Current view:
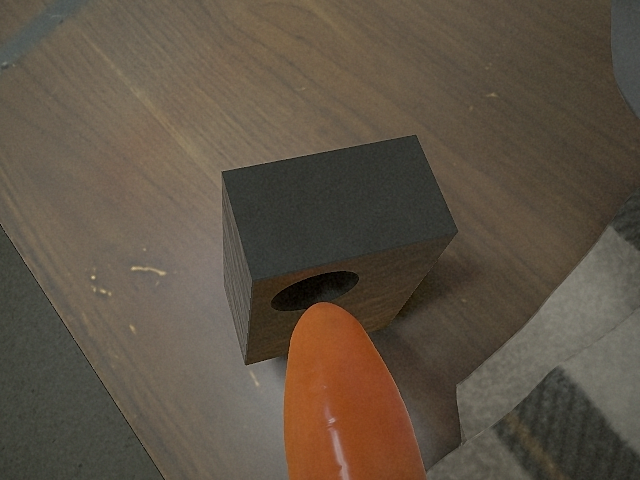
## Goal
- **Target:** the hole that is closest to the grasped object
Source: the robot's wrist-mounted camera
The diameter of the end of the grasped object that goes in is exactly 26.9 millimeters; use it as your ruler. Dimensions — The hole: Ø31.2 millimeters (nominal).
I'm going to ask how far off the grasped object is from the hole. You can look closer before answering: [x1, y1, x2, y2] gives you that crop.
[190, 160, 510, 480]
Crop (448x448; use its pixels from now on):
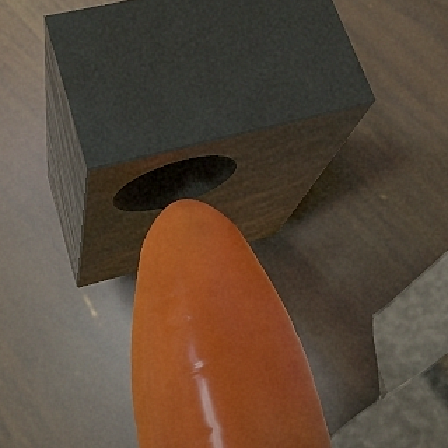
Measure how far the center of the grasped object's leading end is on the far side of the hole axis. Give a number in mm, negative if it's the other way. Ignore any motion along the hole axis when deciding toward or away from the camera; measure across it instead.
-4.8
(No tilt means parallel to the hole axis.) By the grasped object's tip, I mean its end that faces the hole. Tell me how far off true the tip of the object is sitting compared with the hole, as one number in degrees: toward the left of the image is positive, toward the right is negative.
-5°
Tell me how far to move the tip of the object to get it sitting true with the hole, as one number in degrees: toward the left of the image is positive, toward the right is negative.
5°
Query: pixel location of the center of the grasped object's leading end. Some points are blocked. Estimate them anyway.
[181, 200]
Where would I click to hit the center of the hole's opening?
[175, 184]
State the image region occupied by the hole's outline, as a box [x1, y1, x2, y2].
[112, 155, 236, 211]
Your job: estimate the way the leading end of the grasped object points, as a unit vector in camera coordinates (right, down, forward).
[-0.20, -0.90, 0.39]
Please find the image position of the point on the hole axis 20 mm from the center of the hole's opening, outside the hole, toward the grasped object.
[201, 264]
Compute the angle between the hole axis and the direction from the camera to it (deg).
72 degrees
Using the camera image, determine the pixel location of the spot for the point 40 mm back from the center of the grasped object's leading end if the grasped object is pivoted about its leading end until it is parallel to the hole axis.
[237, 374]
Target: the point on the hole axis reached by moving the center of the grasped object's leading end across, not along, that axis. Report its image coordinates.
[182, 206]
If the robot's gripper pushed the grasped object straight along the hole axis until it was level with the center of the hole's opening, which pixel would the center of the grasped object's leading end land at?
[173, 178]
